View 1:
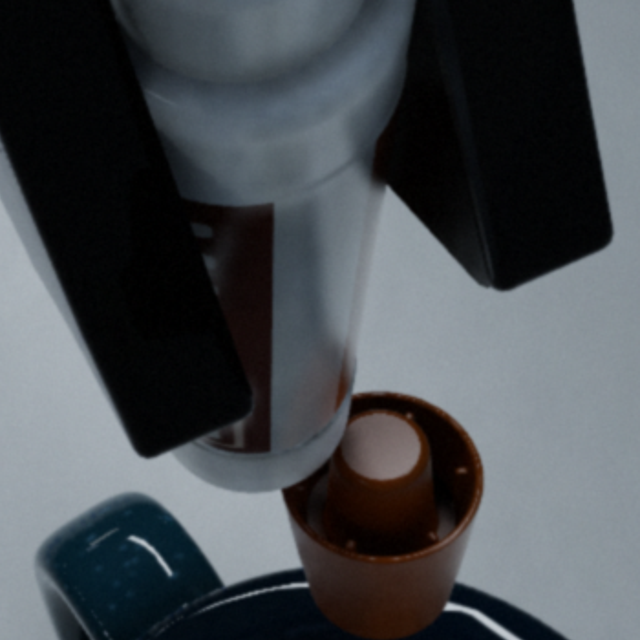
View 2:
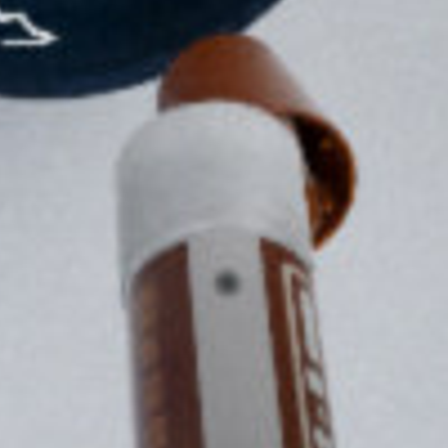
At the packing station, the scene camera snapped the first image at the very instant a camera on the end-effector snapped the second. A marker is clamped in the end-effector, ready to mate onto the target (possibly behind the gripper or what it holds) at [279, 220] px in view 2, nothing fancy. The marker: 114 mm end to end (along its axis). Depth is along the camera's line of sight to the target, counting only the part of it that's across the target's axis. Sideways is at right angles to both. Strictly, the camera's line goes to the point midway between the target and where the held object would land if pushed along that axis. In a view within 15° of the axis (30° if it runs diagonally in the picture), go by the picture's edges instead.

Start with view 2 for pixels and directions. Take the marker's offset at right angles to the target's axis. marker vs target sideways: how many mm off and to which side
4 mm, left
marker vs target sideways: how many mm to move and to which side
4 mm, right
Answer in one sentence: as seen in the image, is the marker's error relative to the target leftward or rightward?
Its error is leftward.
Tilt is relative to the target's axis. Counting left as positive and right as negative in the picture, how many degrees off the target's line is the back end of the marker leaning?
12.0°
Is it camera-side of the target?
Yes.
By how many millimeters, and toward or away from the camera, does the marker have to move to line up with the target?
11 mm away from the camera.
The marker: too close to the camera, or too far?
Too close
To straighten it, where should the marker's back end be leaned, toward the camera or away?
It should be leaned toward the camera.
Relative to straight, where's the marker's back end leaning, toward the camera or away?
It's leaning away from the camera.
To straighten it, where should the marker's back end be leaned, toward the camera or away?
It should be leaned toward the camera.
